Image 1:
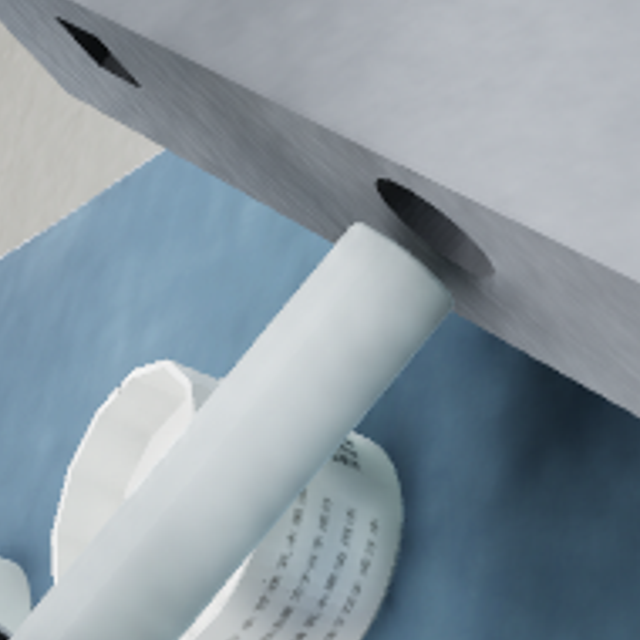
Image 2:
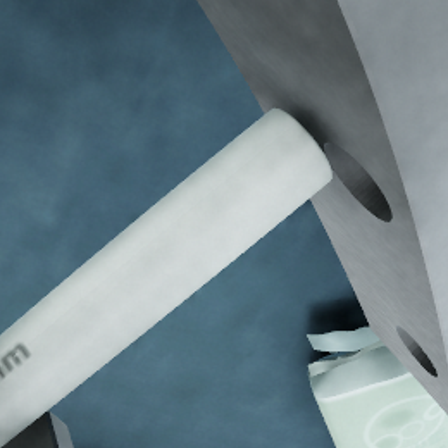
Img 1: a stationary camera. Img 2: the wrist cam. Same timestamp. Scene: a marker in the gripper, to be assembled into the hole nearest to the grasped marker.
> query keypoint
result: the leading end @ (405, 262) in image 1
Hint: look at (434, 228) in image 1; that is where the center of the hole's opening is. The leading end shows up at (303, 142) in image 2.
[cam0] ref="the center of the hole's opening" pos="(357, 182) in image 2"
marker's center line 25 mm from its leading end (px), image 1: (268, 429)
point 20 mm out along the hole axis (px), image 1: (319, 368)
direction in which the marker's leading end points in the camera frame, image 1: [0.64, -0.77, 0.04]
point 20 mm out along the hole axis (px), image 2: (269, 258)
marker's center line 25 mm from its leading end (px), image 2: (188, 236)
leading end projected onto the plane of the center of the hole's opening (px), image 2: (316, 132)
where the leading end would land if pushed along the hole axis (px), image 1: (421, 243)

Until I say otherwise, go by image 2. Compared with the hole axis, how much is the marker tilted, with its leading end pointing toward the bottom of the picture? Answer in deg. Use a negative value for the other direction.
1

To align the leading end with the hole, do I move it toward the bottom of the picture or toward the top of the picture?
down

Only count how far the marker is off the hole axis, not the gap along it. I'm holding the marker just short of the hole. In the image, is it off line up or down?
up

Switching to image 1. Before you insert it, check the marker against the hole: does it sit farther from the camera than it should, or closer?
Farther
